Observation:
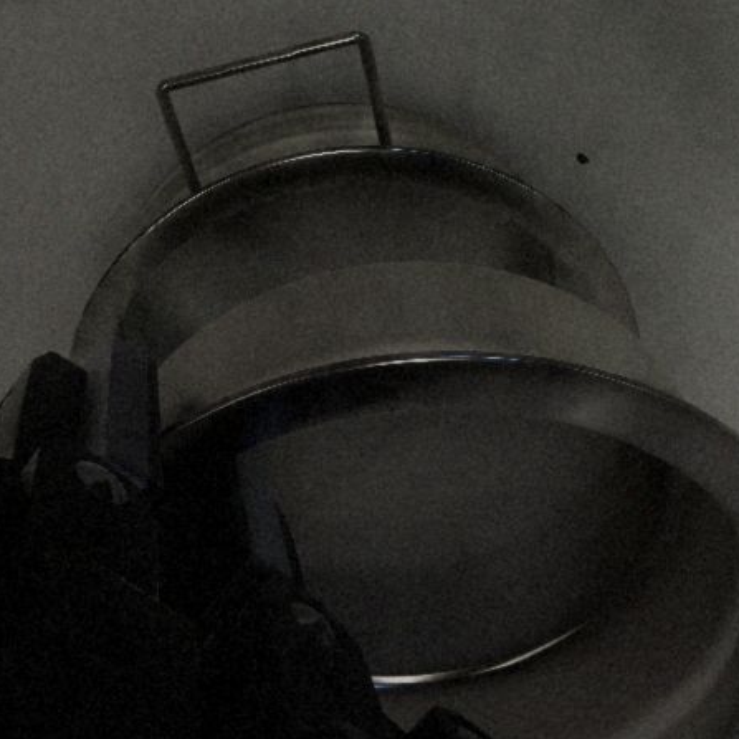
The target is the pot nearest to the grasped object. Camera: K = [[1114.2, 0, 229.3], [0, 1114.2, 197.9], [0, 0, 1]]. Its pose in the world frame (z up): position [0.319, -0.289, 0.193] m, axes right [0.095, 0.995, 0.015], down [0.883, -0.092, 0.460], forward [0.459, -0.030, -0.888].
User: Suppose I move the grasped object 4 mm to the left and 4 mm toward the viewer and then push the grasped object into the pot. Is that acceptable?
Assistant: Not yet. That move goes the wrong way. Swing the grasped object's back end 3° to the right and 2° toward the viewer, pivoting on its leading end. Move the grasped object 4 mm to the left and 4 mm away from the viewer. Then guide it straight in.
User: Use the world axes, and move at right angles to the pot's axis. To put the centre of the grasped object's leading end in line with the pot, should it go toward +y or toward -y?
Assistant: -y
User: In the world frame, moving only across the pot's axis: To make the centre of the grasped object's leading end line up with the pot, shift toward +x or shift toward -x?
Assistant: +x
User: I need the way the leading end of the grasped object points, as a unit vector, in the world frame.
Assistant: [-0.04, 0.04, -1.00]
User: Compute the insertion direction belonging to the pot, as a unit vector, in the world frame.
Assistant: [0.00, 0.00, -1.00]
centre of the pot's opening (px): x=353, y=408
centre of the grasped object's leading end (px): x=397, y=494
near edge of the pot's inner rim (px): x=308, y=187
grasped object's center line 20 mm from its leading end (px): x=413, y=604
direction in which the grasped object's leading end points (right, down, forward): [0.02, -0.50, 0.86]
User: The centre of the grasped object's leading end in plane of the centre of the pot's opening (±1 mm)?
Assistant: no
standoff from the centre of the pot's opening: 27 mm
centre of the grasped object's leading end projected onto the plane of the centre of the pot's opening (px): x=374, y=384
